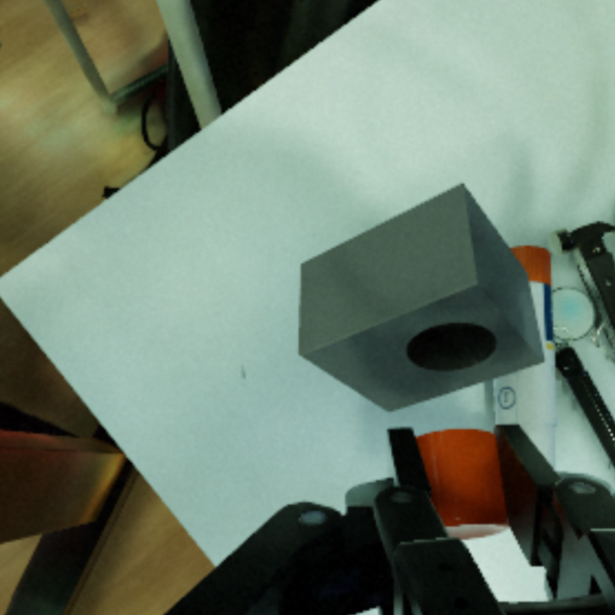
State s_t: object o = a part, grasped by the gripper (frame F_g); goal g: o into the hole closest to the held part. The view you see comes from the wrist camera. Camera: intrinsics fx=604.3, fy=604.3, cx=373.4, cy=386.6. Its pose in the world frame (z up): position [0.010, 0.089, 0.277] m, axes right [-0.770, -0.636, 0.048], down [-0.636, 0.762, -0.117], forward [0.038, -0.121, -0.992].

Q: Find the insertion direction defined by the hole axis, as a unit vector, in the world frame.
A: [0.61, -0.70, -0.37]
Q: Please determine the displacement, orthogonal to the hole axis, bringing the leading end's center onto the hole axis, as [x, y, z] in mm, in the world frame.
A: [-2.5, -2.3, 0.4]
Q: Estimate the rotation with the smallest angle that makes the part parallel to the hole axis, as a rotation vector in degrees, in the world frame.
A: [3, 4, -2]
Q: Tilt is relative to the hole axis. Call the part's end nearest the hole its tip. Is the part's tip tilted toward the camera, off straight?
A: Yes.
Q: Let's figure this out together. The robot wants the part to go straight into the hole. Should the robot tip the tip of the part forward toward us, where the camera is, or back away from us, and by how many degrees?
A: Back away from us, 5.1 degrees.
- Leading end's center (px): (450, 444)
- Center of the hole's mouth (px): (451, 348)
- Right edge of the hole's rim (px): (496, 343)
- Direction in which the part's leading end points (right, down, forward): [-0.06, -0.92, 0.40]
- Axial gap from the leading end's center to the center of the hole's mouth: 32 mm
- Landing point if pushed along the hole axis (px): (440, 349)
